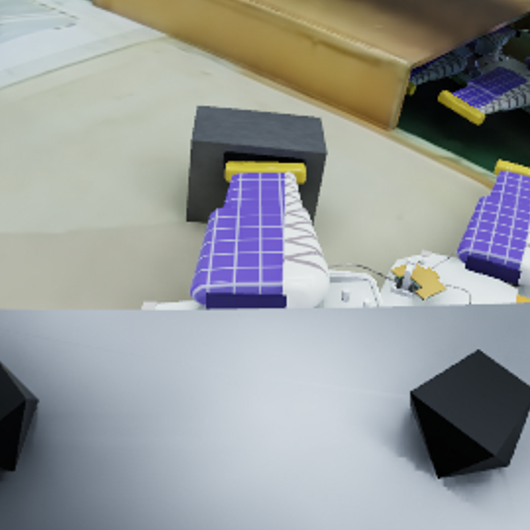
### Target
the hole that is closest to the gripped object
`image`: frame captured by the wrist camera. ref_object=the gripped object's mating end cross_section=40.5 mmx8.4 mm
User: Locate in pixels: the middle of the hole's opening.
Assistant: [264, 164]
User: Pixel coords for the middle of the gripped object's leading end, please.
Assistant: [265, 168]
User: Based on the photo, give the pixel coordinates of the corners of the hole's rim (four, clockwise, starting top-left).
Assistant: [223, 151], [307, 159], [304, 178], [221, 170]
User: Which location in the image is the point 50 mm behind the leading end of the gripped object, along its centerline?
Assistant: [266, 213]
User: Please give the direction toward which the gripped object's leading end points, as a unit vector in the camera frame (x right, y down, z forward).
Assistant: [0.00, -0.50, 0.86]
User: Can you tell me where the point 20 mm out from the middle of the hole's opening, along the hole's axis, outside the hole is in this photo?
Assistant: [264, 185]
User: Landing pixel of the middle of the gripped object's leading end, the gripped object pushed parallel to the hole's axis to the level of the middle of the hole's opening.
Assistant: [265, 165]
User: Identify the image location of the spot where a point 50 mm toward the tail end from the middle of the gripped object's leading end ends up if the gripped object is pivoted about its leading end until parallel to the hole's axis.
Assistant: [266, 225]
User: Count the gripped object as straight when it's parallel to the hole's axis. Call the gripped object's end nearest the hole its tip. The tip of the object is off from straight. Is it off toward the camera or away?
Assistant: away
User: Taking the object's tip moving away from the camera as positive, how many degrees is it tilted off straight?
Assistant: 7.4°
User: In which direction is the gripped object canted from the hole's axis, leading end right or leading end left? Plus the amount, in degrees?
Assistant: right, 0.1 degrees
